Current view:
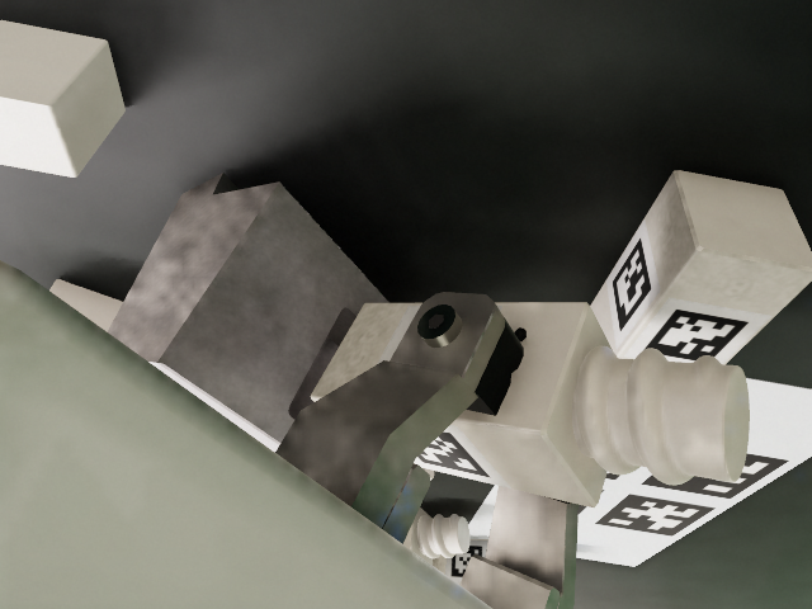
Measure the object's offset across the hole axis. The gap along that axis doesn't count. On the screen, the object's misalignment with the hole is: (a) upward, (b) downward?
(a) upward

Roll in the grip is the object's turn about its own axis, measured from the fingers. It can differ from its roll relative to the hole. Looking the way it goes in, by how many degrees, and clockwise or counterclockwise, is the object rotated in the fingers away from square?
It's rotated 1.7° clockwise away from square.

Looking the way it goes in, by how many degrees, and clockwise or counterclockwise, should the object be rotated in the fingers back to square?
It should be rotated 1.7° counterclockwise back to square.

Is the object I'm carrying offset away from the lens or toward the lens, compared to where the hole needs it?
It's offset toward the lens.

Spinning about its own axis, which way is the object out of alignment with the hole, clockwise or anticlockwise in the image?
It's out clockwise.

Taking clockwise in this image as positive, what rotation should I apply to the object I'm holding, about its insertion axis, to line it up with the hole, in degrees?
-3.6°
